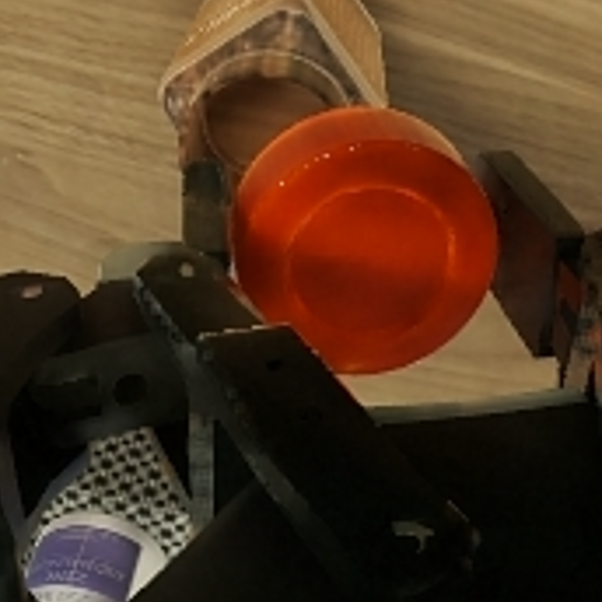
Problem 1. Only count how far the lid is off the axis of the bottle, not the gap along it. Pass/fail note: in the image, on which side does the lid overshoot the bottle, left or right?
Right

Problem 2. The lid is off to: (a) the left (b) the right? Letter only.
b

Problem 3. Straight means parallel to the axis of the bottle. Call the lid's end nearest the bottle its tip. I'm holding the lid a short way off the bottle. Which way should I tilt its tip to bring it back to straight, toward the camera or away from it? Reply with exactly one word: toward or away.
toward

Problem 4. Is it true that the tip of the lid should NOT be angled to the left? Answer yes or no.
yes

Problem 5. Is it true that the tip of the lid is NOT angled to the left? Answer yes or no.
no

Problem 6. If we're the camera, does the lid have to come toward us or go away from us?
away from us
